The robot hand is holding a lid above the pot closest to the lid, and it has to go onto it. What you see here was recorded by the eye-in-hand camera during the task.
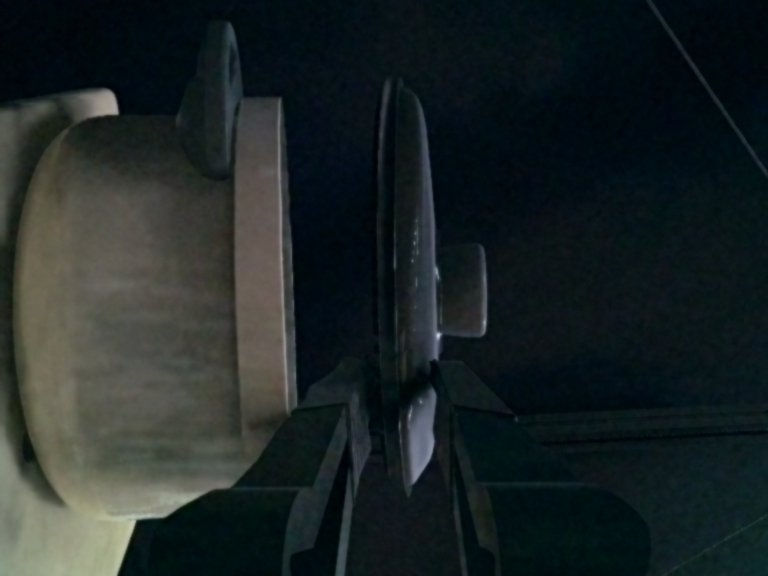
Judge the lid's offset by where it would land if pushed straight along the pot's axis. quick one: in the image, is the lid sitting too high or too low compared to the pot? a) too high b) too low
a

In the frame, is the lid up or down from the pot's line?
It's up from the line in the frame.

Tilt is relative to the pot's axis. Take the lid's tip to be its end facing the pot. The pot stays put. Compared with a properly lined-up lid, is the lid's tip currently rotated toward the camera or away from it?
The tip is rotated 10° away from the camera.
